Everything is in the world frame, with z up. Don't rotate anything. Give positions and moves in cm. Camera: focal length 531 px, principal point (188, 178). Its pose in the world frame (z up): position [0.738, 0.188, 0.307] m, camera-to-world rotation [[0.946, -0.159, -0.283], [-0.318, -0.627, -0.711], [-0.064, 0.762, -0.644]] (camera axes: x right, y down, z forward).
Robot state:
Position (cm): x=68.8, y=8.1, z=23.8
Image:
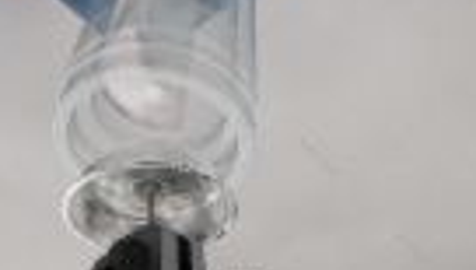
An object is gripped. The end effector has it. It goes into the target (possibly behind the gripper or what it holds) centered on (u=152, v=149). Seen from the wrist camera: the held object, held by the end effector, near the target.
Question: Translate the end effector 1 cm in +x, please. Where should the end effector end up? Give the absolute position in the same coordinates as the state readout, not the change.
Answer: x=69.8, y=8.1, z=23.8
